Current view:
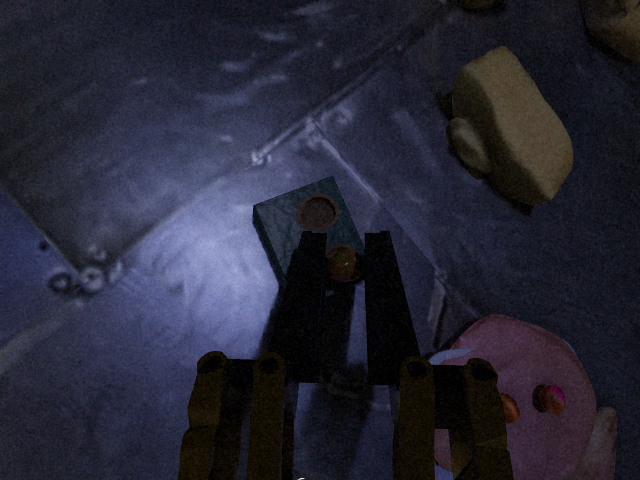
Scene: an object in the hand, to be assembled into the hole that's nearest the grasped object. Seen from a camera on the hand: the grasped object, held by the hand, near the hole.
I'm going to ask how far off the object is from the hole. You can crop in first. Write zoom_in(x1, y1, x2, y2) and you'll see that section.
zoom_in(250, 200, 360, 310)
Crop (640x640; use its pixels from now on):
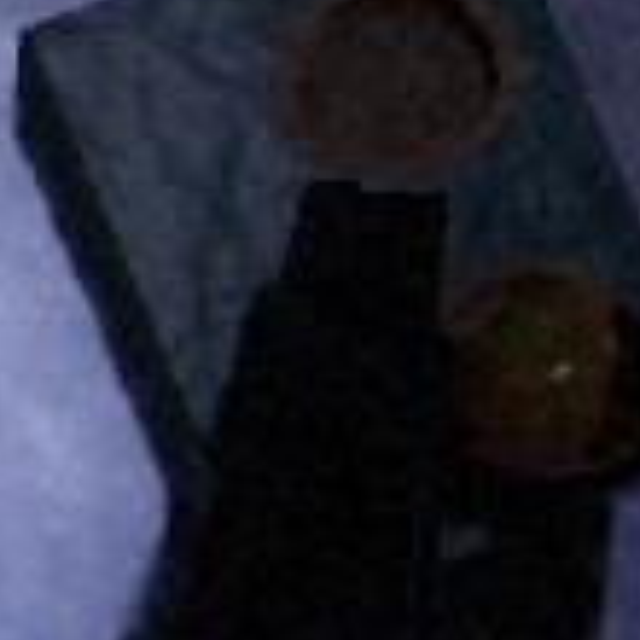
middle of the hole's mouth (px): [523, 367]
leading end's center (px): [550, 392]
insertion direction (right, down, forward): [-0.21, 0.14, 0.97]
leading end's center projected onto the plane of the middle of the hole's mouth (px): [481, 409]

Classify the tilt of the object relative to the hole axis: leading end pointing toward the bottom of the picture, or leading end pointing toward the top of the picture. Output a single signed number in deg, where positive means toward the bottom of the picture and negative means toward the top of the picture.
13

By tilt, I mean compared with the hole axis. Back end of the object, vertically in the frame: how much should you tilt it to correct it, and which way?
13°, down

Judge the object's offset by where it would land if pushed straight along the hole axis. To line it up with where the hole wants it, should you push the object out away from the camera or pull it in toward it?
Push out

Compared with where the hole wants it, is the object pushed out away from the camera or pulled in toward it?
Pulled in
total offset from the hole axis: 0.0062 m
